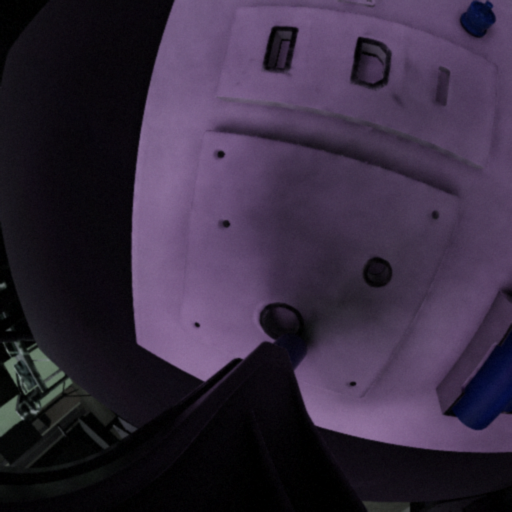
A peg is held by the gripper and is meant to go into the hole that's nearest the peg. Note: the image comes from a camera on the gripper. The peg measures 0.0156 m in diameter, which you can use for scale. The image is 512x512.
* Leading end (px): (292, 347)
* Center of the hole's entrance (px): (281, 323)
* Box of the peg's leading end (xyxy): [277, 332, 307, 361]
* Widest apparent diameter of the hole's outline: 36 px
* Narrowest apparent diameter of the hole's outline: 29 px
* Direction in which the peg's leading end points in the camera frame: [0.50, -0.09, 0.86]
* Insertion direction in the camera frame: [0.34, -0.30, 0.89]
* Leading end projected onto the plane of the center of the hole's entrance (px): (293, 344)
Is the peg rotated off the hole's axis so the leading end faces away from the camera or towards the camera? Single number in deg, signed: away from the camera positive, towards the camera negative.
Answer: 7.9
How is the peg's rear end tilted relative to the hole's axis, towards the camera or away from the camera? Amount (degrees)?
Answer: Towards, 7.9°
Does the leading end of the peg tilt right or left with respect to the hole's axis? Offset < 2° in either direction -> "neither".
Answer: Right
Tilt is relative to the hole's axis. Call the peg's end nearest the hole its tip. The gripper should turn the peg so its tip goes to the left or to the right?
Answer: So the tip goes to the left.
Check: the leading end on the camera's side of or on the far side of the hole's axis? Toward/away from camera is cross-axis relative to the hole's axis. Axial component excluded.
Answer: Far side
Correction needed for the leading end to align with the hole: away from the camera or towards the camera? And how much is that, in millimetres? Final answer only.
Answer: Towards, 9.1 mm
